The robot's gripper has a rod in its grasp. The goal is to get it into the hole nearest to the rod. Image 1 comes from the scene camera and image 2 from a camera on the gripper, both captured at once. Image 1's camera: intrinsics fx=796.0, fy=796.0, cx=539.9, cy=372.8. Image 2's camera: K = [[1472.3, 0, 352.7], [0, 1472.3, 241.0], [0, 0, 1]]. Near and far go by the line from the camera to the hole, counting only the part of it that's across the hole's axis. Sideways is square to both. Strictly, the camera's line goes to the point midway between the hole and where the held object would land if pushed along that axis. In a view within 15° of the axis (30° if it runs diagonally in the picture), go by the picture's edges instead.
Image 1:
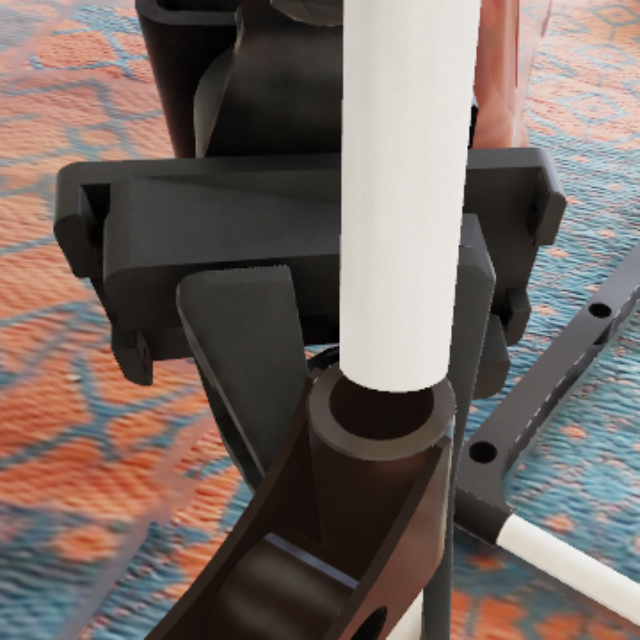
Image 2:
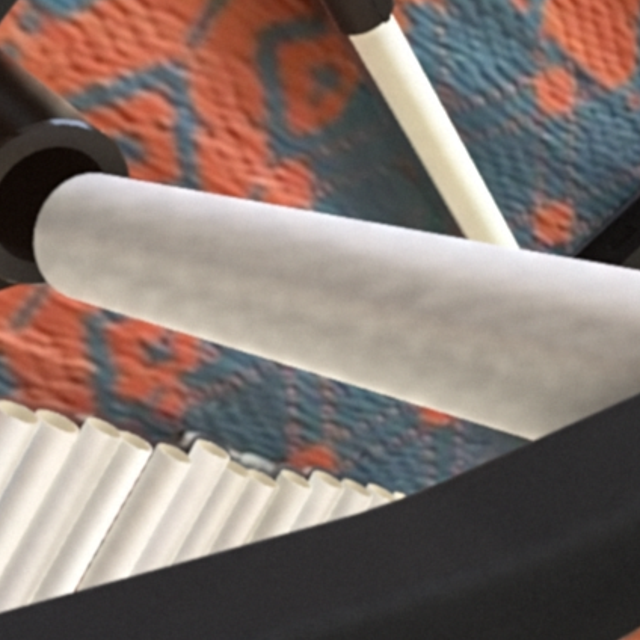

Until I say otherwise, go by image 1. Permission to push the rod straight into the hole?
No. Tilt the rod's back end 2° left and 16° closer to the camera, pivoting on its leading end. Move the rod 2 mm left. Then slide it straight in.
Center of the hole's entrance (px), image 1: x=382, y=400
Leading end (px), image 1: x=394, y=363
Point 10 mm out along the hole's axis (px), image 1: x=381, y=346
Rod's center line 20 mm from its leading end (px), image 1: x=402, y=210
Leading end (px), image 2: x=91, y=237
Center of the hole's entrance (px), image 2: x=50, y=205
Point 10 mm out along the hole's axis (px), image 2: x=90, y=241
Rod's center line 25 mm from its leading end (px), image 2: x=233, y=271
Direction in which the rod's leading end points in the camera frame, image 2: [-0.66, -0.13, 0.74]
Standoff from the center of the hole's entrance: 7 mm
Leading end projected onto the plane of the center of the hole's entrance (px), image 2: x=61, y=210
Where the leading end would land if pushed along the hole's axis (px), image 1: x=394, y=402
